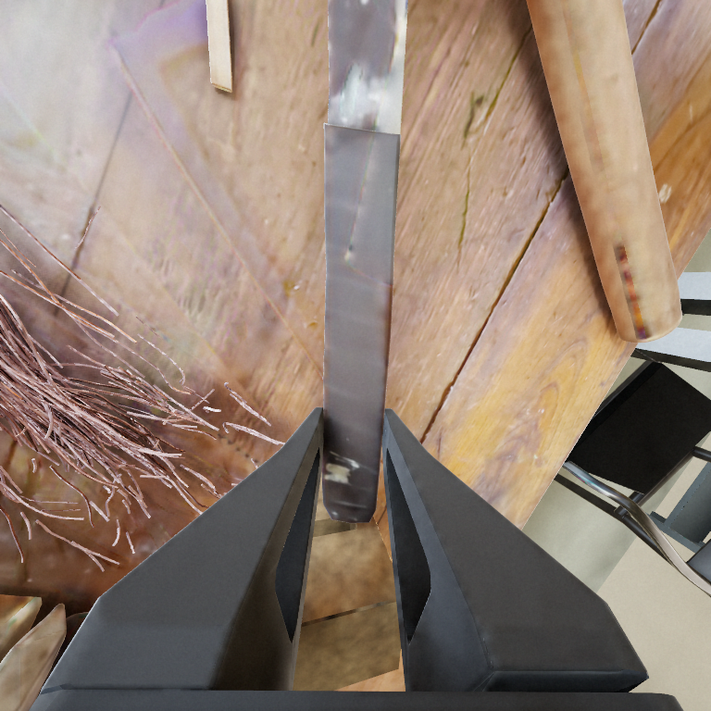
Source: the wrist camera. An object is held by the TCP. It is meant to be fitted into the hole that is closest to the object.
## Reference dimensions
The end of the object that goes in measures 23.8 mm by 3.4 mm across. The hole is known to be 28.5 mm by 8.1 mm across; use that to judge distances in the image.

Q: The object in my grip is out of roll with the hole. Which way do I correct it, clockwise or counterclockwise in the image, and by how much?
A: Counterclockwise, by 24°.
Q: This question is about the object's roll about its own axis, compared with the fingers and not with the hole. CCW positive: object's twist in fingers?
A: -10°
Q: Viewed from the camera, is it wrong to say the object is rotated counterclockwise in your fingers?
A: Yes
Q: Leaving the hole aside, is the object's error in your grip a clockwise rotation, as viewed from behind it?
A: Yes
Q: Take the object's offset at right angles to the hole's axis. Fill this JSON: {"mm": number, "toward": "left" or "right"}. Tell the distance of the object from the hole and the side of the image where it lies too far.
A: {"mm": 10.0, "toward": "right"}
